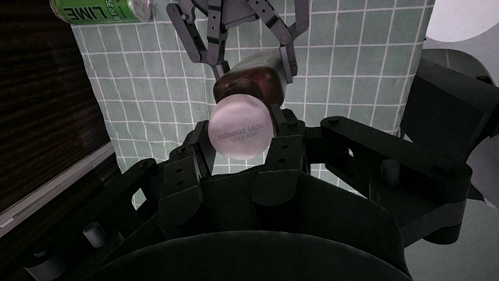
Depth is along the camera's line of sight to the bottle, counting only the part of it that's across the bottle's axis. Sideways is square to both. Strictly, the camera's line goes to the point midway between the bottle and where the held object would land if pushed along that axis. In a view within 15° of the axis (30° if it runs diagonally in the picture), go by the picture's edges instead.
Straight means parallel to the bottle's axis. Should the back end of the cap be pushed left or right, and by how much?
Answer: Left, 13°
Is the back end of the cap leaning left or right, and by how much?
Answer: Right, 13°
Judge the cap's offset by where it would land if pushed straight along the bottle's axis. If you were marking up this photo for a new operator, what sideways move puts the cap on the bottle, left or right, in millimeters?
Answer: Left, 6.9 mm
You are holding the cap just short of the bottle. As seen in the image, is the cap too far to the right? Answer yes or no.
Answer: Yes
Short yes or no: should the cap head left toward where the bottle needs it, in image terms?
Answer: Yes
